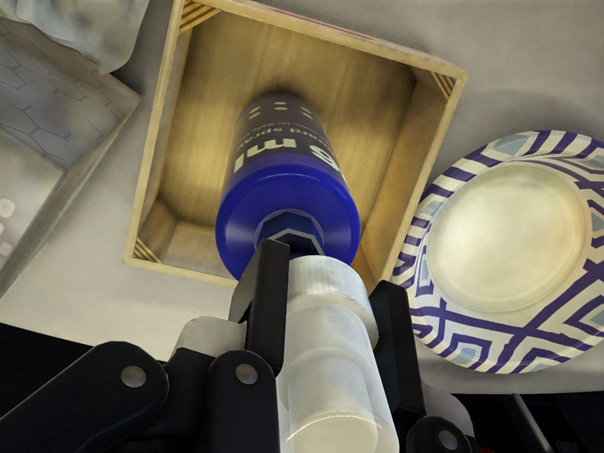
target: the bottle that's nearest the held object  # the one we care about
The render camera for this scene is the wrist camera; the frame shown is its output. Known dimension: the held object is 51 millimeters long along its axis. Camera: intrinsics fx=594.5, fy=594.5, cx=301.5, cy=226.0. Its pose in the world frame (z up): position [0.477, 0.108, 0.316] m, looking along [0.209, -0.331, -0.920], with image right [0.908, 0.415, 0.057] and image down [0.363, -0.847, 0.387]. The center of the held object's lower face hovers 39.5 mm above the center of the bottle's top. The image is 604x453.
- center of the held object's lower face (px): (312, 304)
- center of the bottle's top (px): (290, 260)
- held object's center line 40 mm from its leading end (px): (330, 415)
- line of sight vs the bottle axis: 26°
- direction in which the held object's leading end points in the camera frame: [-0.07, -0.40, 0.91]
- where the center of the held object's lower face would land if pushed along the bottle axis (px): (303, 240)

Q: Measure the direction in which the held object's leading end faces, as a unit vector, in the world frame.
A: [-0.02, 0.01, -1.00]

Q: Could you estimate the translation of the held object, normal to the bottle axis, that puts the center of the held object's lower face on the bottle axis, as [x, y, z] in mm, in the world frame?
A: [-0.6, -8.0, 0.0]

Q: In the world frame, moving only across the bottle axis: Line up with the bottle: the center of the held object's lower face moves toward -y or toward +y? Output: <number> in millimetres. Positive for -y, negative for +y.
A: 8

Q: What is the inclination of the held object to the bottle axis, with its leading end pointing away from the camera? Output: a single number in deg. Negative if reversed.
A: -1

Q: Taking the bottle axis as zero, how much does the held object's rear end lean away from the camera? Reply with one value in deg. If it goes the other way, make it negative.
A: 1

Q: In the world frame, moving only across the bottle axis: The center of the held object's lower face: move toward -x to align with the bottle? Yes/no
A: yes

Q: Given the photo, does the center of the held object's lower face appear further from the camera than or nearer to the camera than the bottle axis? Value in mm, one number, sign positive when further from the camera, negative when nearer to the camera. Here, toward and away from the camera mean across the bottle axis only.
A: -7

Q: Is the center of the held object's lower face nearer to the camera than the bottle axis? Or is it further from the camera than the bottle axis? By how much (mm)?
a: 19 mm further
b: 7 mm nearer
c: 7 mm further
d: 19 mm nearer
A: b
